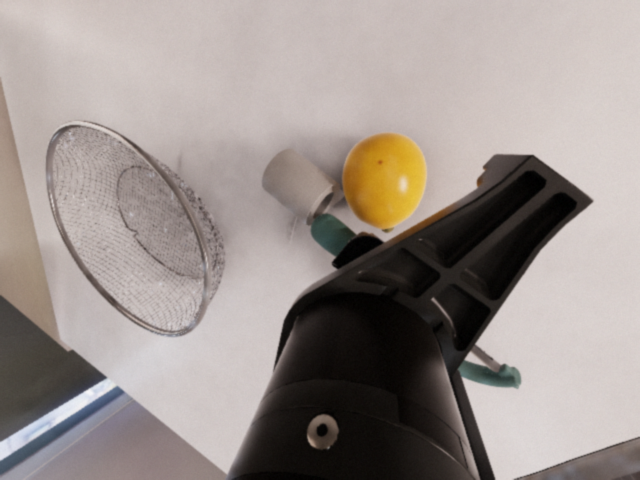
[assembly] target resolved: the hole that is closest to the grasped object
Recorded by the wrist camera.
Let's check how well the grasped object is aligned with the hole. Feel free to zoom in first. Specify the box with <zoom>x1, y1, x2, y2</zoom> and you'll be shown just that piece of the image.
<zoom>270, 160, 370, 260</zoom>
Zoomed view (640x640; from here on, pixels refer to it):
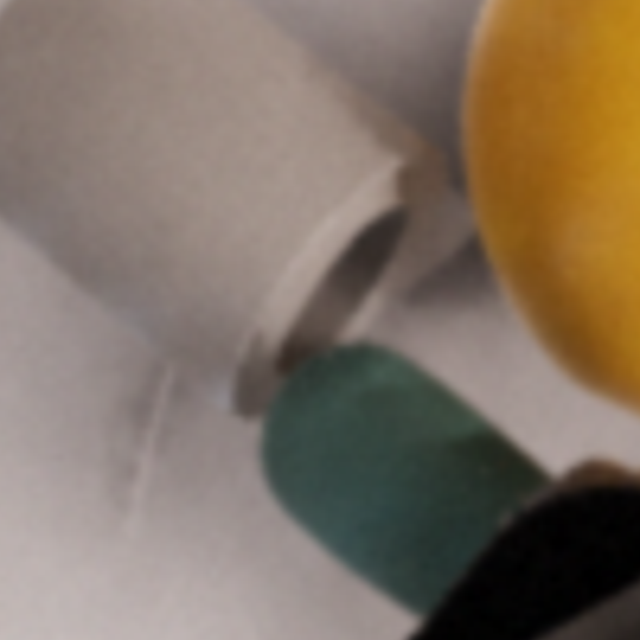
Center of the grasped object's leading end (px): (287, 386)
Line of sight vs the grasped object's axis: 73°
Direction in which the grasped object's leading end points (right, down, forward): [-0.74, -0.63, 0.23]
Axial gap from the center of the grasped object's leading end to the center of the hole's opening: 2.8 mm
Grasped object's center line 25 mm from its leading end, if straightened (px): (444, 516)

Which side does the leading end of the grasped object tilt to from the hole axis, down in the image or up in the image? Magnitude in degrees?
0°

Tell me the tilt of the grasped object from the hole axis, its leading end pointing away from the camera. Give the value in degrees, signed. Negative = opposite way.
2

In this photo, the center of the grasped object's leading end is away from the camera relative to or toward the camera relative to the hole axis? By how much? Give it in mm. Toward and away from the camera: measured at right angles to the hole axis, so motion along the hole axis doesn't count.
Can't tell exactly from this view: probably between 8.0 mm toward and 4.0 mm away. A closer look or another angle would help.
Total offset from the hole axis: 13.4 mm
